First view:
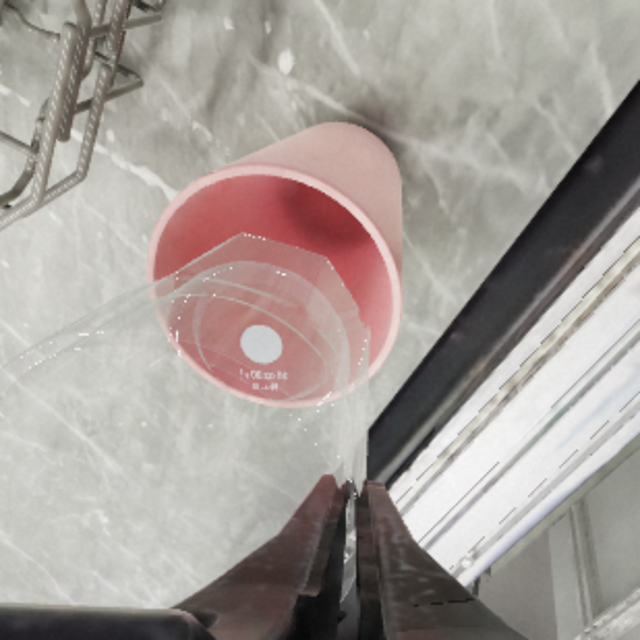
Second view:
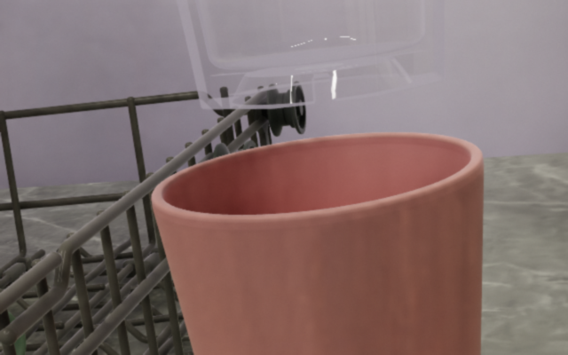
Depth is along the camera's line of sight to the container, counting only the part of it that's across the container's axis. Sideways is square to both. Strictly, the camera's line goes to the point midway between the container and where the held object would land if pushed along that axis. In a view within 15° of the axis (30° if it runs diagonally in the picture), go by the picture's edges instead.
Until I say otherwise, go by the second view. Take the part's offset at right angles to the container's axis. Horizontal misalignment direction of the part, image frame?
right

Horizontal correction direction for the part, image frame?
left

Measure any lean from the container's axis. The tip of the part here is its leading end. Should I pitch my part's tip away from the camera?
Yes.

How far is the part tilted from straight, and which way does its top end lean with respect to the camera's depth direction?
4 degrees, top end away from the camera

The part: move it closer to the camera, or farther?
Farther

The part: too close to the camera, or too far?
Too close
